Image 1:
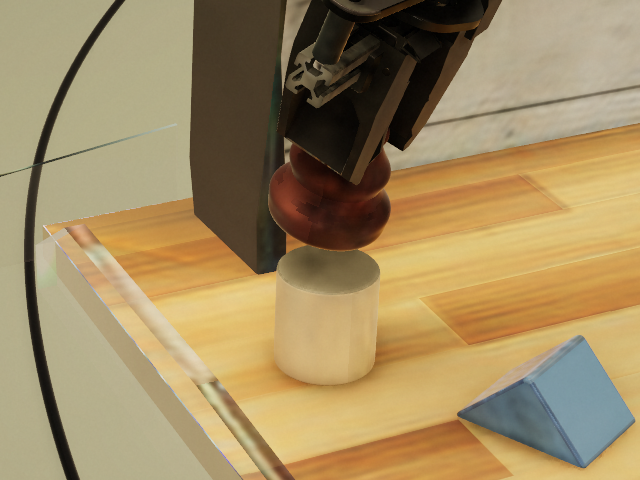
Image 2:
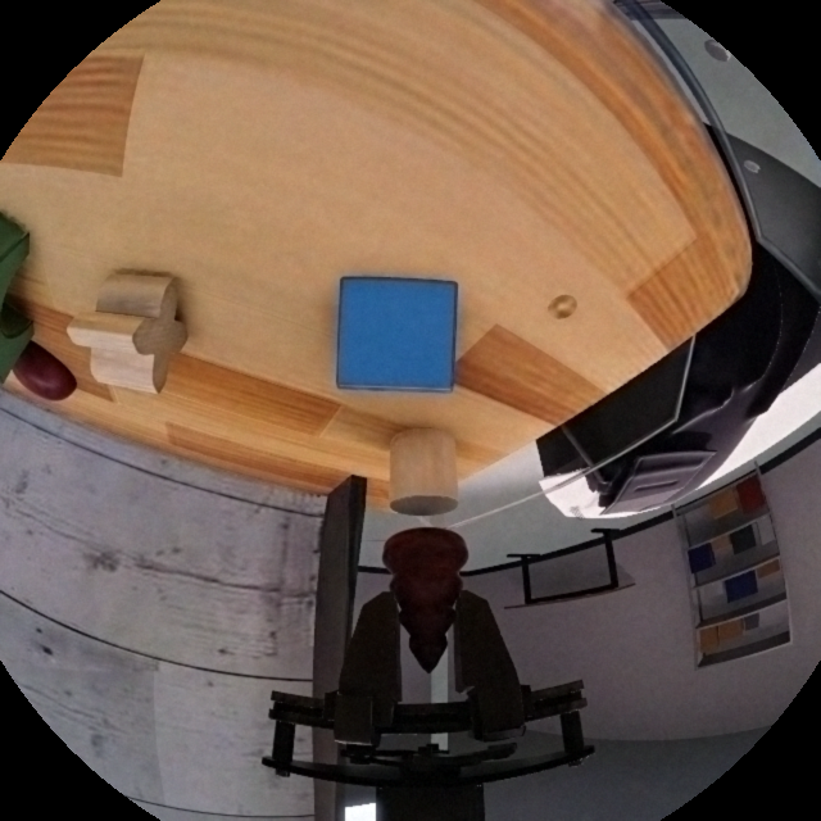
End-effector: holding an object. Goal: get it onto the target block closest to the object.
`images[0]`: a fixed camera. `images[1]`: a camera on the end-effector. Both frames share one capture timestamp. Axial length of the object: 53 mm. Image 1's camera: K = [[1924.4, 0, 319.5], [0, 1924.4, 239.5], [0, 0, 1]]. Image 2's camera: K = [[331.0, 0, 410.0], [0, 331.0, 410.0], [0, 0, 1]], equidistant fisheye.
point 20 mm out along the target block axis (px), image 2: [425, 555]
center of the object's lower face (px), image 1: [323, 221]
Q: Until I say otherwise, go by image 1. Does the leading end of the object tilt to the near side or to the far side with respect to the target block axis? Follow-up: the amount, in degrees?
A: far side, 7°
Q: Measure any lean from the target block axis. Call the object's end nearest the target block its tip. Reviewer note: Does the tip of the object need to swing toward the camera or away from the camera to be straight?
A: The tip needs to swing 7° toward the camera.
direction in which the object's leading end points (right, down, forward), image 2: [-0.01, -0.69, 0.73]
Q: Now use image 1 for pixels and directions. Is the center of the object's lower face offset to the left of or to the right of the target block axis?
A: left
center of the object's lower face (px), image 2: [424, 540]
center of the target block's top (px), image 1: [328, 267]
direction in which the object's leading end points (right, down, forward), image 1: [-0.23, 0.79, 0.57]
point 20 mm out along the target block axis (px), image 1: [331, 202]
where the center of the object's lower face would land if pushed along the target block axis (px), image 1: [321, 264]
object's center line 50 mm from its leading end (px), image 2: [428, 666]
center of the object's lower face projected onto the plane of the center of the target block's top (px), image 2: [424, 508]
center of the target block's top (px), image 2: [424, 507]
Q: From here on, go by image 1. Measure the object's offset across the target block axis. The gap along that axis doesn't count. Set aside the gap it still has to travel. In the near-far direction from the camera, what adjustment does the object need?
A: Move it nearer the camera.
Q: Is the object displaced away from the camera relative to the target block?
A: Yes
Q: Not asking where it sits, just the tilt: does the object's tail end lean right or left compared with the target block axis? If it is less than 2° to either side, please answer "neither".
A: right
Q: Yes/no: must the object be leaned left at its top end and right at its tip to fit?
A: yes
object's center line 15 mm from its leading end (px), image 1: [336, 176]
